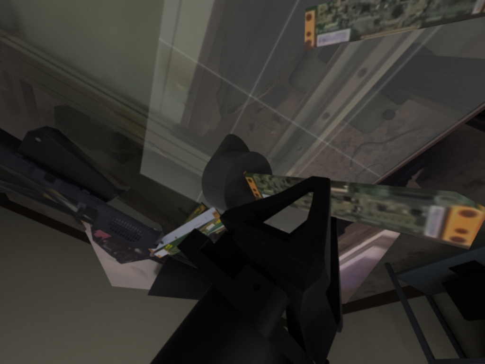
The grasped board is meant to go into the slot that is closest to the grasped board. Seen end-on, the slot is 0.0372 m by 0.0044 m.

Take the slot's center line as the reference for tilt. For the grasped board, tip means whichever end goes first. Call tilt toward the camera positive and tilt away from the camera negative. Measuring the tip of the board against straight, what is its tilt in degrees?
+2°
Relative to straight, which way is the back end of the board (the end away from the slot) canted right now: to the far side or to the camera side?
Far side
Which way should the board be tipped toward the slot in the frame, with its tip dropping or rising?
rising
